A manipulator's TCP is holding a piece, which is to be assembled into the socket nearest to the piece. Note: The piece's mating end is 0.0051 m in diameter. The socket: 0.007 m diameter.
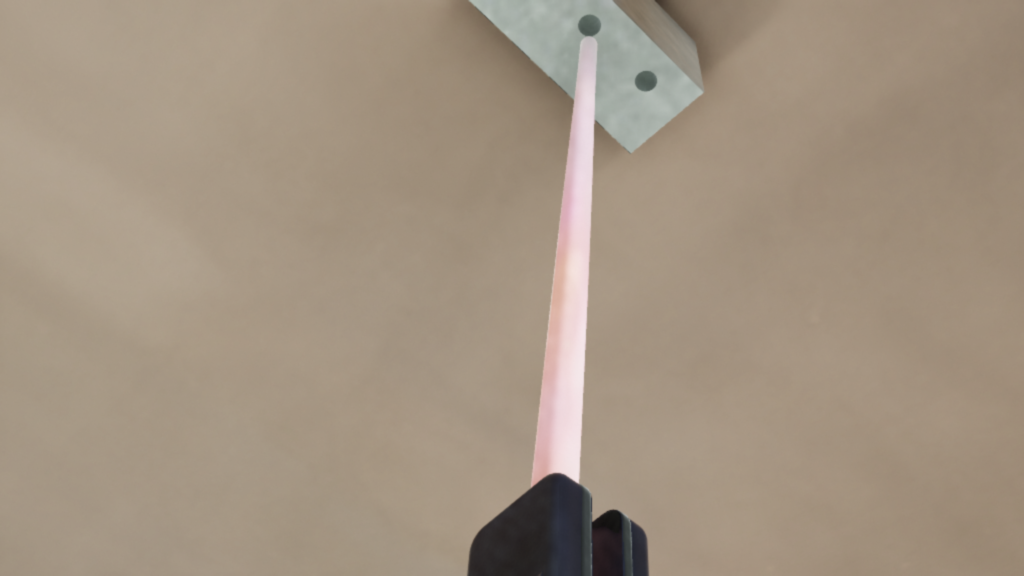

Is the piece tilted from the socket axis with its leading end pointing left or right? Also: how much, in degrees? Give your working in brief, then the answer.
Leading end at [589, 42]
50 mm back along its center line: [582, 123]
If it were straight, that would be at [587, 118]
The difference has a component of 4.8 px left
At about 4.01 px/mm, that's 4.8 / 4.01 = 1.2 mm
Its tail end leans asin(1.2 / 50) = 1° that way, so its leading end points right
Answer: Right, 1 degree
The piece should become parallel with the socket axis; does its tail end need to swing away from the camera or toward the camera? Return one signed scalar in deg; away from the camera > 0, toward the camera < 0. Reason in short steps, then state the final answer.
If it were straight, the piece would be seen about 22° from end-on
It's seen about 24° from end-on
Its tail end leans 24 - 22 = 2° away from the camera, so its leading end points toward the camera
Answer: -2
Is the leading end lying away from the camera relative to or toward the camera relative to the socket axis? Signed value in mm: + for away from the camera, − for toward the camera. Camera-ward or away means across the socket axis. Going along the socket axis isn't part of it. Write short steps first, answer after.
Leading end at [589, 42], socket at [589, 25]
Gap along the axis ≈ 24.2 mm
Pushed straight in, it lands at [589, 11]
Its miss has a component of 14.2 px toward the camera
Scale that way ≈ 3.15 px/mm
Offset = 14.2 / 3.15 = 4.5 mm
Answer: -4.5
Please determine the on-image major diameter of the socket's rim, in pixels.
23 px
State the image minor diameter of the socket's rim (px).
22 px
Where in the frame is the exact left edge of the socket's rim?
[578, 25]
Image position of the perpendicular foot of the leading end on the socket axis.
[589, 56]
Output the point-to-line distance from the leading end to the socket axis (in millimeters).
4.5 mm
